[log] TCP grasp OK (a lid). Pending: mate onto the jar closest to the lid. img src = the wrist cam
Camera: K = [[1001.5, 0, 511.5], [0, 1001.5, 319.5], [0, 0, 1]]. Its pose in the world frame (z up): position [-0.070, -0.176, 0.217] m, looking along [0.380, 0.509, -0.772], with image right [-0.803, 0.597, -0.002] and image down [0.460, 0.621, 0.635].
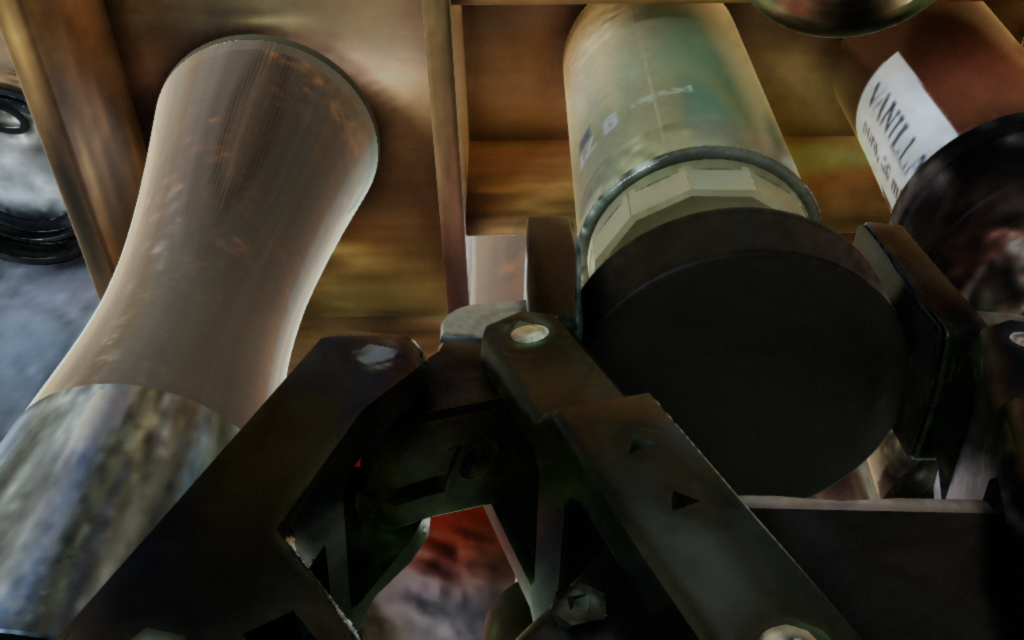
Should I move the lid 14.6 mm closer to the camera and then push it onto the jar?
No. That move goes the wrong way. Tilt the lid's rear end 4.1 degrees farther from the camera, pivoting on its leading end. Shift the lid 14.6 mm farther from the camera. Then slide it straight on.
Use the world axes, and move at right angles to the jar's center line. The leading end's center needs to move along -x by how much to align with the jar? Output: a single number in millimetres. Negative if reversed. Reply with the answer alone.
-4.8
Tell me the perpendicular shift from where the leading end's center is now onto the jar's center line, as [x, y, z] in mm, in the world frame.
[4.8, 13.7, 0.0]
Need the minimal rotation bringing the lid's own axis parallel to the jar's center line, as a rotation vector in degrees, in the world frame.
[-3, 3, 0]
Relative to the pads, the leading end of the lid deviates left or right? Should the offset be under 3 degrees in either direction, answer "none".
none
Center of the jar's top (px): (705, 285)
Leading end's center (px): (722, 349)
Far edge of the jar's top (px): (726, 368)
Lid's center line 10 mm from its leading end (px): (734, 390)
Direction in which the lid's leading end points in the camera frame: [0.00, -0.57, 0.82]
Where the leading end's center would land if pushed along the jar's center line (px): (691, 224)
